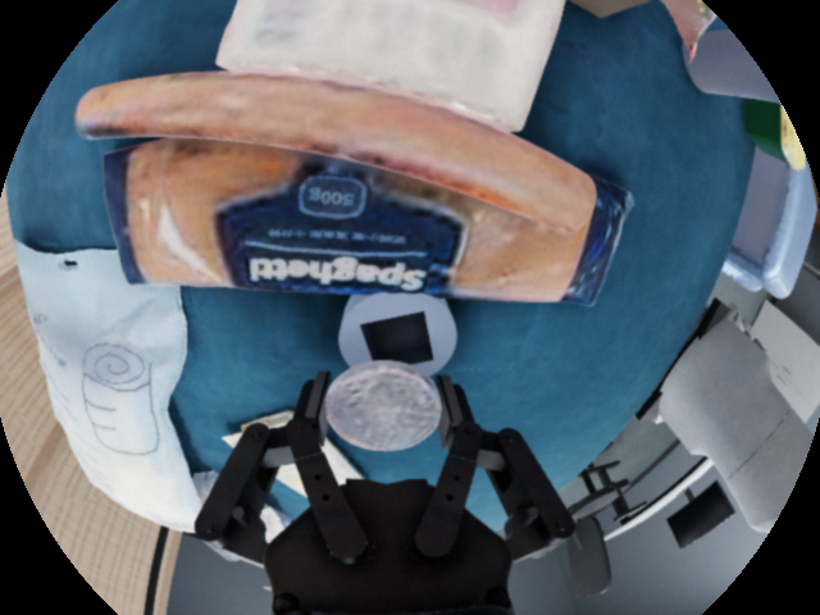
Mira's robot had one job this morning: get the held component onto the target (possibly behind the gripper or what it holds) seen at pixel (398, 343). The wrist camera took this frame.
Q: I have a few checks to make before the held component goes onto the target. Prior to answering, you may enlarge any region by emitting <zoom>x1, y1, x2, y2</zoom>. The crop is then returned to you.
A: <zoom>260, 260, 540, 540</zoom>
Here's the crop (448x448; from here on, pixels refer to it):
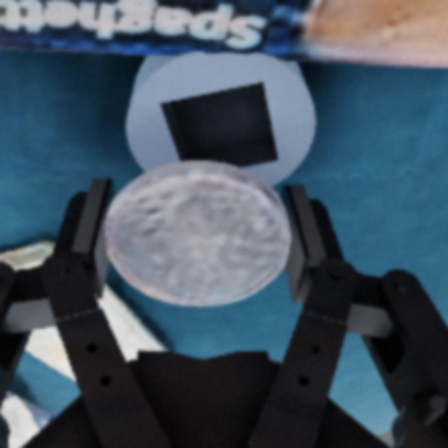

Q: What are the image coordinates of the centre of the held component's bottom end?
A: (197, 235)

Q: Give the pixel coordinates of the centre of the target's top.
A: (222, 133)

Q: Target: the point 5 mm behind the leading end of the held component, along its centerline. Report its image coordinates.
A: (197, 245)

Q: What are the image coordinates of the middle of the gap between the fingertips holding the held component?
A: (197, 205)

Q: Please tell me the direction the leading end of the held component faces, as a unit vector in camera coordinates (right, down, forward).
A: [-0.08, -0.39, 0.92]

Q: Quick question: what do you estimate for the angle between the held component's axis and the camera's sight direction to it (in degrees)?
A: 43 degrees

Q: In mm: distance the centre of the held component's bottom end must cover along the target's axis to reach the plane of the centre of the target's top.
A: 13 mm

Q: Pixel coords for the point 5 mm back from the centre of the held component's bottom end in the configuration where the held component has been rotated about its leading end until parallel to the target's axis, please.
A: (197, 247)

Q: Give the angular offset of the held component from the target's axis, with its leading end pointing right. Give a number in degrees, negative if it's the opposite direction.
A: 0

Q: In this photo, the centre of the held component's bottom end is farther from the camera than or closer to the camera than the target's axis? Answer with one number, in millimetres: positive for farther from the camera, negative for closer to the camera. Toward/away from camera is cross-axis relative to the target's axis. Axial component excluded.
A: 33

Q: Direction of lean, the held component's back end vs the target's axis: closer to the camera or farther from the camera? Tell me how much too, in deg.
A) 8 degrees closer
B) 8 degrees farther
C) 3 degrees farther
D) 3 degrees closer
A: A

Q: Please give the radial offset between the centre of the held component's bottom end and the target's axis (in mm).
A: 34 mm
